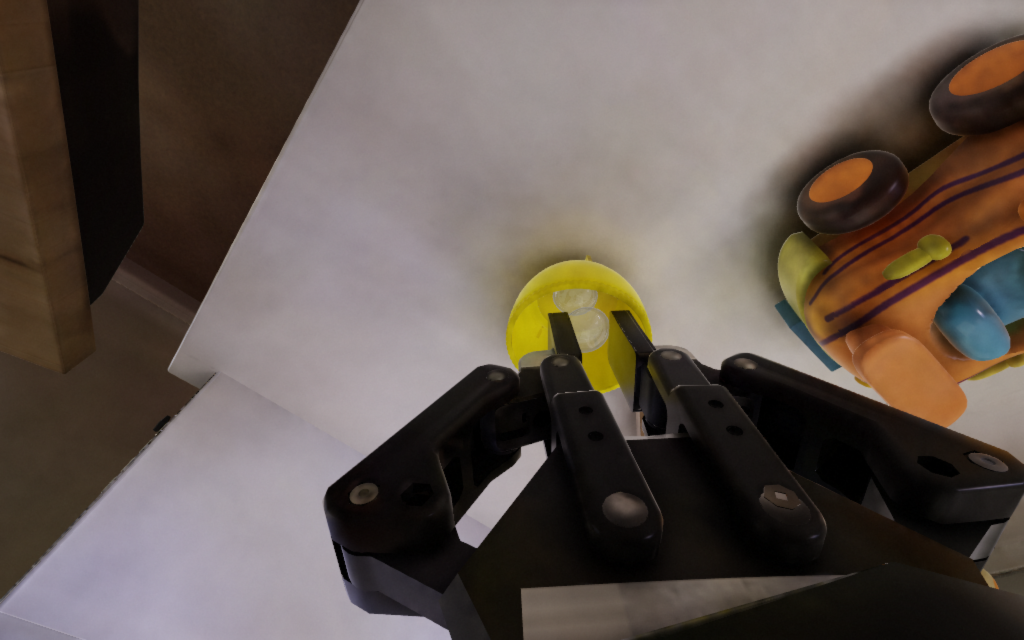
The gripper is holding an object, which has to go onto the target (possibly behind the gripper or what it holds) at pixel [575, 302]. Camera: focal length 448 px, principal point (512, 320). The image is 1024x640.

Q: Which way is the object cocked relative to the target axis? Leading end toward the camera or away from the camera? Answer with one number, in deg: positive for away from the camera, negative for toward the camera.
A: 1
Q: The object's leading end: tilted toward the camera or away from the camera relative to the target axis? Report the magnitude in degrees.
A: Away, 1 deg
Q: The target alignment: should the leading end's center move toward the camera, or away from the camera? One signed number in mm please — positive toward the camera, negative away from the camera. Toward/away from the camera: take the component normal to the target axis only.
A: -4
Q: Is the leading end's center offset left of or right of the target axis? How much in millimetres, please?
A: Right, 4 mm
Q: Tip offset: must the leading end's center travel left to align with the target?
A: Yes
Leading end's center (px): (584, 326)
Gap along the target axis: 24 mm
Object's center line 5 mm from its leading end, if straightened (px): (584, 334)
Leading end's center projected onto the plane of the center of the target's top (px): (583, 293)
